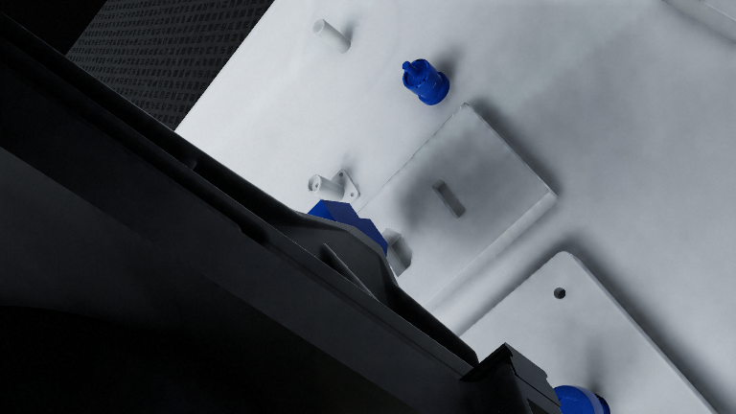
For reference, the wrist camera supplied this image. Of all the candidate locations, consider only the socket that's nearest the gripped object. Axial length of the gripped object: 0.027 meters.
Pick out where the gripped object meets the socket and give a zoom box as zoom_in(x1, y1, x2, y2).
zoom_in(340, 200, 450, 310)
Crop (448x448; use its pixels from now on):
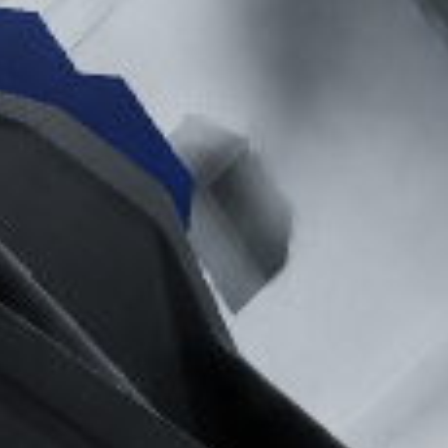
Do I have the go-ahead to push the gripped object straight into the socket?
No. Tilt the gripped object's rear end 9.5° up in the image and 11.6° away from the camera, pivoting on its leading end. Then guide it straight in.
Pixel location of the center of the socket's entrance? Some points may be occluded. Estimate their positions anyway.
(223, 199)
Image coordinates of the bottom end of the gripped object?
(123, 159)
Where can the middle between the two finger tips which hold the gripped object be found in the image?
(35, 219)
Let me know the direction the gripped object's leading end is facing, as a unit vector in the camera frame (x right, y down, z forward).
[0.51, 0.06, 0.86]
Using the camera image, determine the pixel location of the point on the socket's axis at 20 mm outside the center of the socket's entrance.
(84, 147)
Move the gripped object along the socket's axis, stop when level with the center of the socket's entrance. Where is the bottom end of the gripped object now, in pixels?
(223, 196)
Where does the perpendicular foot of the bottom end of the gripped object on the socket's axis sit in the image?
(124, 161)
